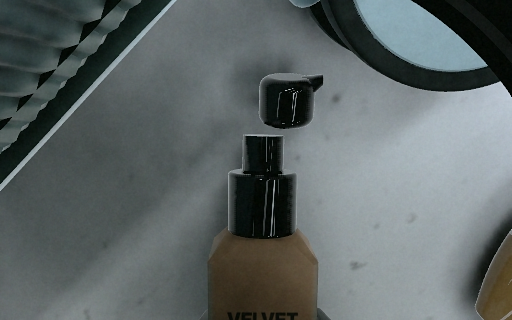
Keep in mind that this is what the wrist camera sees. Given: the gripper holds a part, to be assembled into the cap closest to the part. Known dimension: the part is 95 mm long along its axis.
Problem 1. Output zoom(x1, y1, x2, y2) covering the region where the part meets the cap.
zoom(170, 70, 370, 270)
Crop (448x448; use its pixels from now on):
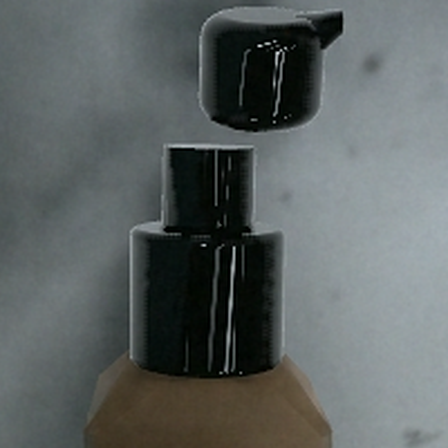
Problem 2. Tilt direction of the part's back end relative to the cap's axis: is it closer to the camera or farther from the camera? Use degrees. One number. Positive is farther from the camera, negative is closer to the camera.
-15
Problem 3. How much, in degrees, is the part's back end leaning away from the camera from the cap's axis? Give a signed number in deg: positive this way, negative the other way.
-15
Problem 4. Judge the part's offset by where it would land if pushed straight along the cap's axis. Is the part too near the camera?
Yes
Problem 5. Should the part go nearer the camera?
No
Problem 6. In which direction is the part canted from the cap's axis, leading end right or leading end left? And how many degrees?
1° left
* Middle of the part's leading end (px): [209, 145]
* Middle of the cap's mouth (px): [259, 118]
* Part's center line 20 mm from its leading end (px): [207, 306]
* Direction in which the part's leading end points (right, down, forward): [0.01, -1.00, -0.10]
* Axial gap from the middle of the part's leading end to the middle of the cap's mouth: 3.2 mm
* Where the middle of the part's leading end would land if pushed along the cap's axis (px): [210, 120]
